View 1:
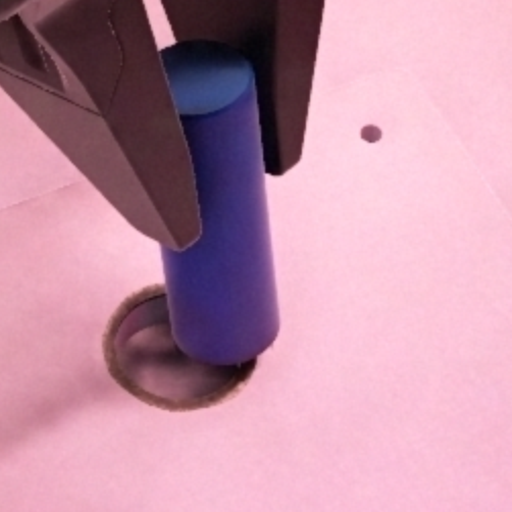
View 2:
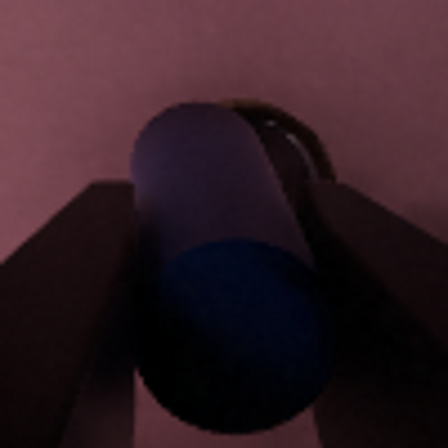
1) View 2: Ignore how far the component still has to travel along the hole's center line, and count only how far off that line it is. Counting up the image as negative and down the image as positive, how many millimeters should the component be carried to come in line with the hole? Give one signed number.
+3.6 mm
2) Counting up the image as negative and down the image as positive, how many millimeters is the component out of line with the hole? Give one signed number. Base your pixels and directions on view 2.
-3.6 mm
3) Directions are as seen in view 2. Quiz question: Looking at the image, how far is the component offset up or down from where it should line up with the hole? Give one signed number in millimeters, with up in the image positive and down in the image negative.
+3.6 mm
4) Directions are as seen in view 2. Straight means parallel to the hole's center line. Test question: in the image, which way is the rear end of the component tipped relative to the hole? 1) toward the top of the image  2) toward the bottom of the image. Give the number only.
2
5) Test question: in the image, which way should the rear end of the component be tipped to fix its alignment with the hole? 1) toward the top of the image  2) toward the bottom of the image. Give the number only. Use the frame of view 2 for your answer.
1
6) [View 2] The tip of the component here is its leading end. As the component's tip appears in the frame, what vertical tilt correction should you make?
Tip tilted down
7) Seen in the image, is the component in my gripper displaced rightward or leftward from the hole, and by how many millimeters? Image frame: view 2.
Leftward, 5.7 mm
